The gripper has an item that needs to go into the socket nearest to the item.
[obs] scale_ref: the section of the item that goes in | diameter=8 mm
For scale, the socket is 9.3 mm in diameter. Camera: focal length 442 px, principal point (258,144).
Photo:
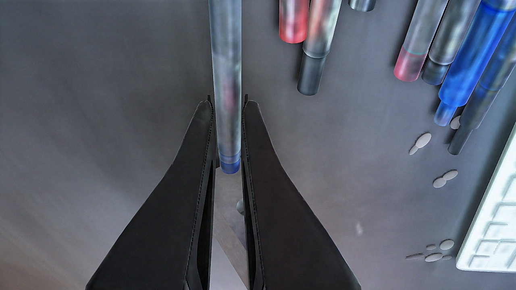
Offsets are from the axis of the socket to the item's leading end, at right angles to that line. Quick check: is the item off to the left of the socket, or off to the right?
It's off to the left.
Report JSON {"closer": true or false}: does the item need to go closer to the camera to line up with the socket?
{"closer": true}
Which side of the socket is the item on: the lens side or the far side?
the far side
